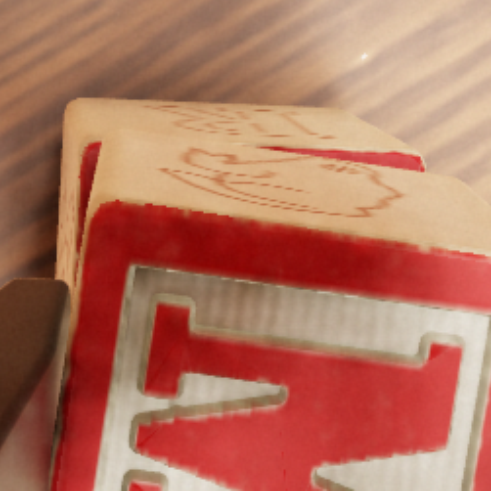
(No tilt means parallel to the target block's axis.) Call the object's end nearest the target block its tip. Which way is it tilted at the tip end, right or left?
right
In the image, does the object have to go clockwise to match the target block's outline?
No.
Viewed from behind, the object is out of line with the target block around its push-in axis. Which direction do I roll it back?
Counterclockwise
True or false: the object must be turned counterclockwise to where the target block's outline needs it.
True
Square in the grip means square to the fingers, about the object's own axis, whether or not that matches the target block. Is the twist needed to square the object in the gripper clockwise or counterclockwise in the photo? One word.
counterclockwise
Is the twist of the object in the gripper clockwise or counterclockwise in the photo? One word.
clockwise
